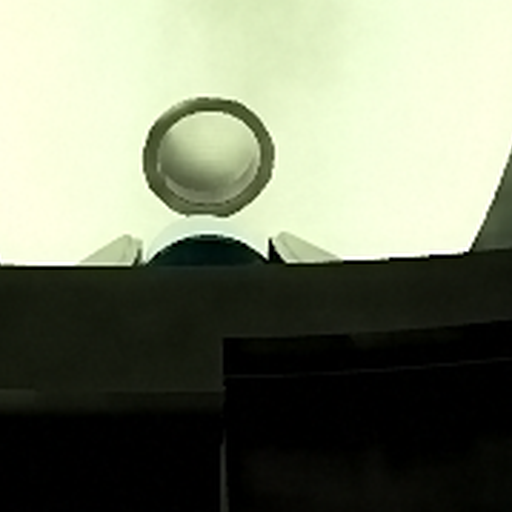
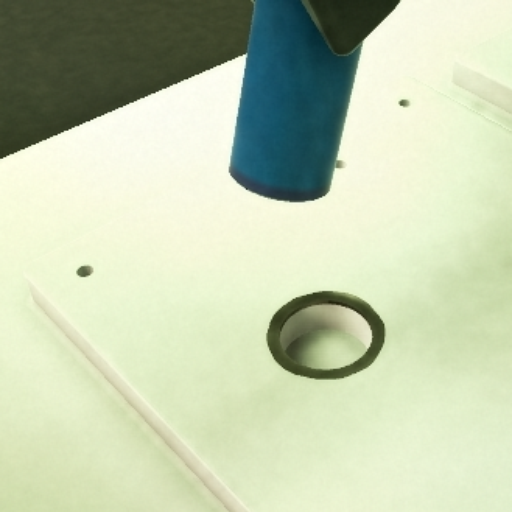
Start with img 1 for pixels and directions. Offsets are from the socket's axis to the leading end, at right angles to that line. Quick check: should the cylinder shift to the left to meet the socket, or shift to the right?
It should shift to the right.
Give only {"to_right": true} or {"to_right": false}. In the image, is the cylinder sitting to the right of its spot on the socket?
{"to_right": false}
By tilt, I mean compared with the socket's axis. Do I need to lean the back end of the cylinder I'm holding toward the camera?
No.
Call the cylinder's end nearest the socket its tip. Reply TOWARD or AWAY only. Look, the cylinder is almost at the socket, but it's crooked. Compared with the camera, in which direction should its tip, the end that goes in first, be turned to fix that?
TOWARD
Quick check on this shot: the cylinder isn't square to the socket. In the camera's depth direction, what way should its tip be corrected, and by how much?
Toward the camera, 18°
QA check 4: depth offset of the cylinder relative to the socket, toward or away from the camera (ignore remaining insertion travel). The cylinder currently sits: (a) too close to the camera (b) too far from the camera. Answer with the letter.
b
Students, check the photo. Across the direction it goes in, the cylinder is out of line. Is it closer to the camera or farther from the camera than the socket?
Farther
